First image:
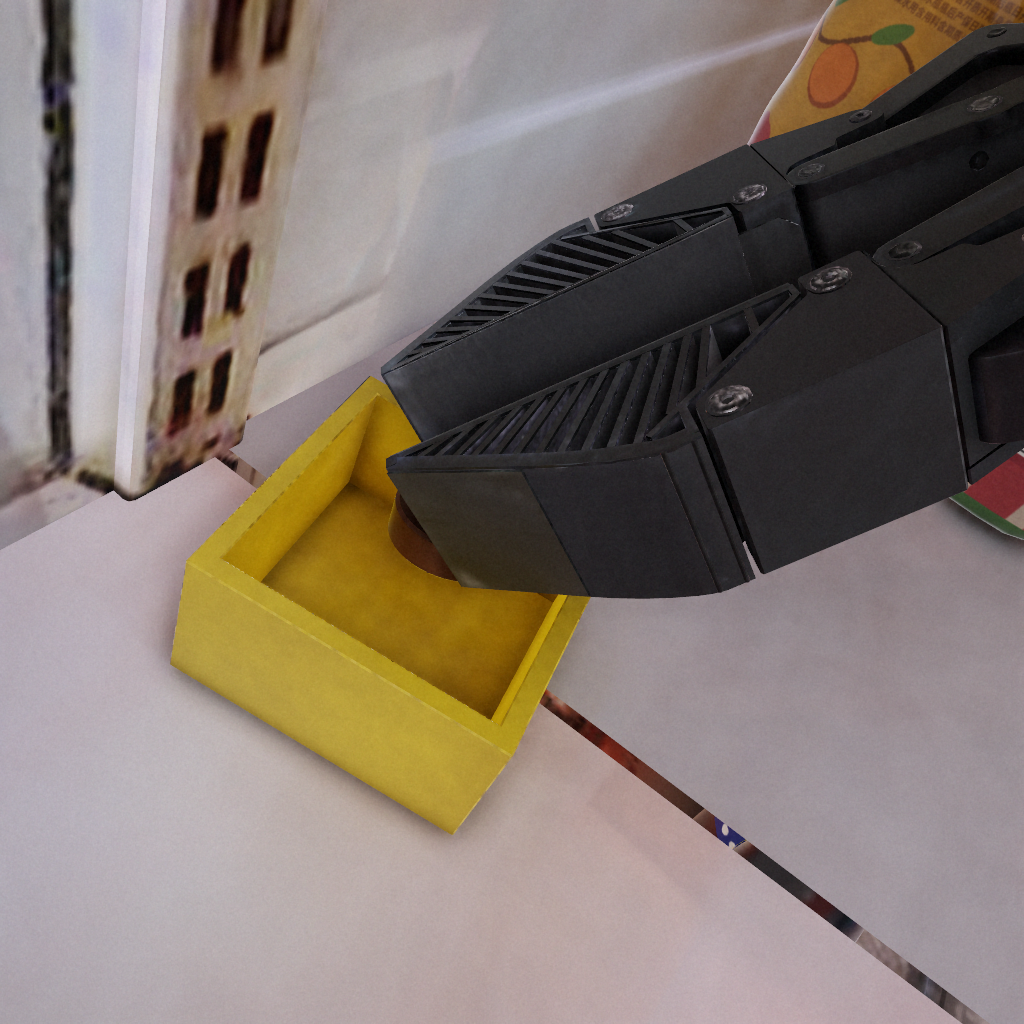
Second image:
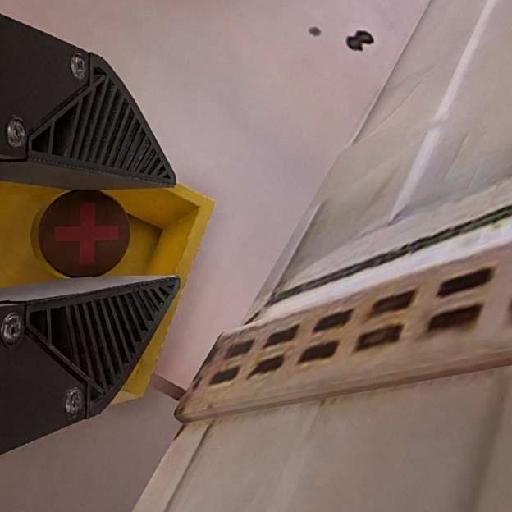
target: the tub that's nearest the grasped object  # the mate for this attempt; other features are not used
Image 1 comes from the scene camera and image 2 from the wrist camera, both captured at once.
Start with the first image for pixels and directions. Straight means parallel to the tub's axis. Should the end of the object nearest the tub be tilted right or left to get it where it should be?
left
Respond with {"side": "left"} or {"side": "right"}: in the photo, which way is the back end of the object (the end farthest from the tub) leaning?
{"side": "left"}
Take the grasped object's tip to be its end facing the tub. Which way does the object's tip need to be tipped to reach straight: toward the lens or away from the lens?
Away from the lens, by 12°.
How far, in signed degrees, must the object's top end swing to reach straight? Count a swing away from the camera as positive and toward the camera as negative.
-12°
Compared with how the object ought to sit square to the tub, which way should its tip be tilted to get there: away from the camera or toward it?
Away from the camera
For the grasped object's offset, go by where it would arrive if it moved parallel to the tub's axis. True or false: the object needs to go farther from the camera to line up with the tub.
True
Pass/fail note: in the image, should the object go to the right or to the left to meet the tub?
To the left
